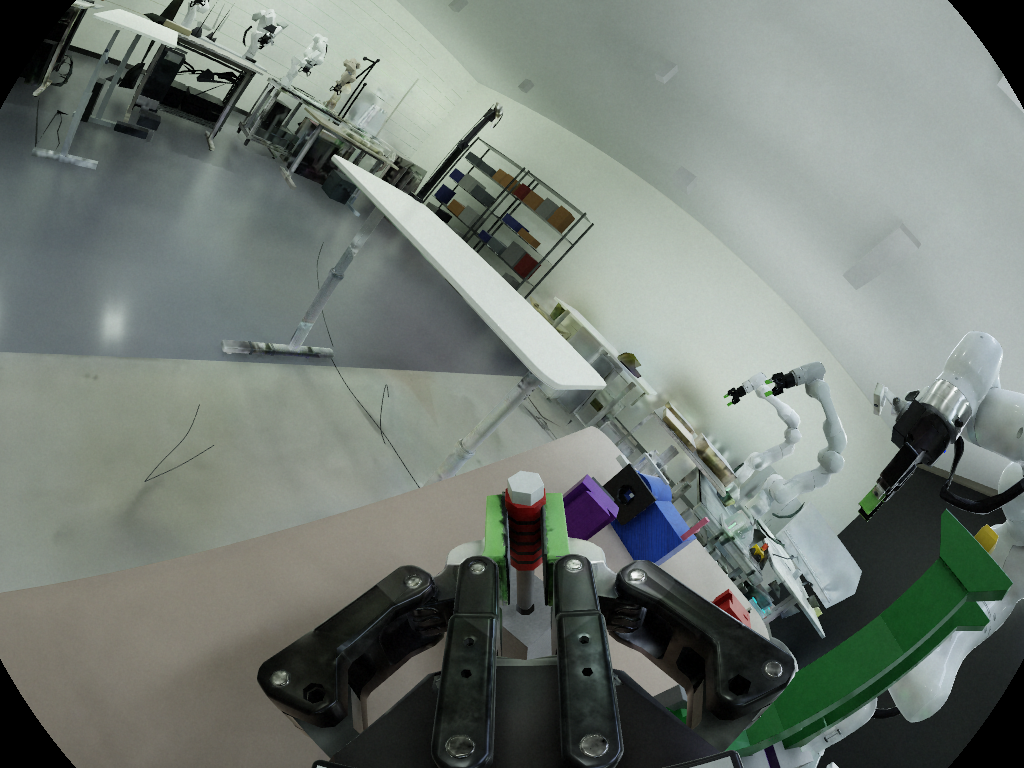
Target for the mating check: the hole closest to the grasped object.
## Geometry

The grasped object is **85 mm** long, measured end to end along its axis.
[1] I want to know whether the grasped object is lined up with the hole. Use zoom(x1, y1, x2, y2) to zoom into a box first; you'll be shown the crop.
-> zoom(490, 550, 590, 650)
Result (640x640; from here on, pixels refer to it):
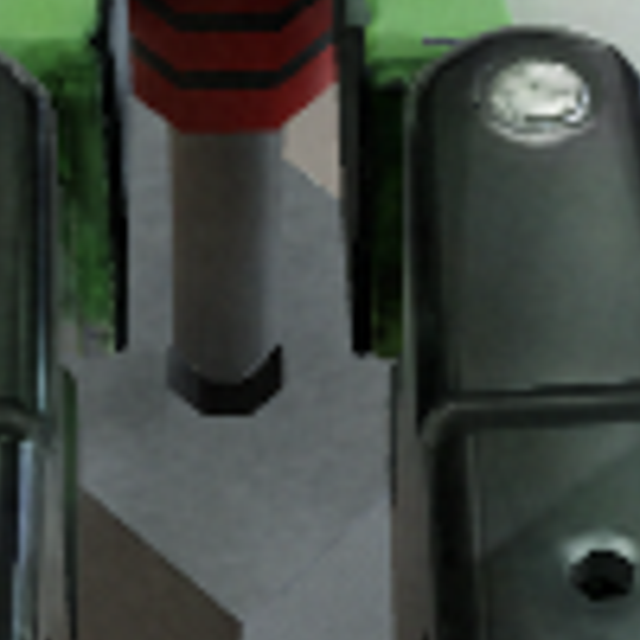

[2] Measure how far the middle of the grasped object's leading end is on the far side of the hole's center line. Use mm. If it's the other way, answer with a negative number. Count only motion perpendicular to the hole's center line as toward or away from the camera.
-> -2

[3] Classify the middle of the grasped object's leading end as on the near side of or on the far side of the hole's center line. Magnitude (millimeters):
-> 2 mm to the near side

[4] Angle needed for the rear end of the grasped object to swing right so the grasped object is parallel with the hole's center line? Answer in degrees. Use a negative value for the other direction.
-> 1

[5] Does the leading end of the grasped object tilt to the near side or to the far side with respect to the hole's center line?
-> near side

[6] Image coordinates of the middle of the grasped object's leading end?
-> (225, 359)

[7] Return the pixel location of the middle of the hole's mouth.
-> (226, 367)

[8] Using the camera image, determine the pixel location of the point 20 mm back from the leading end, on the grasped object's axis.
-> (226, 221)

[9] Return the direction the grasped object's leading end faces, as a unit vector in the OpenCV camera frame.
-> [0.02, 0.89, 0.45]

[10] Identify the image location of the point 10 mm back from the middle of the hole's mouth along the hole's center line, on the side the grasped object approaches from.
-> (229, 307)

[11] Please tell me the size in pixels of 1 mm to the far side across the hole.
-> 10.3

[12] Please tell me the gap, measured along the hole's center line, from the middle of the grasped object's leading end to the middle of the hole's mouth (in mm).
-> 5

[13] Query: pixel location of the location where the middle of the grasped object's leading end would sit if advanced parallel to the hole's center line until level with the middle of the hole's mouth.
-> (223, 391)
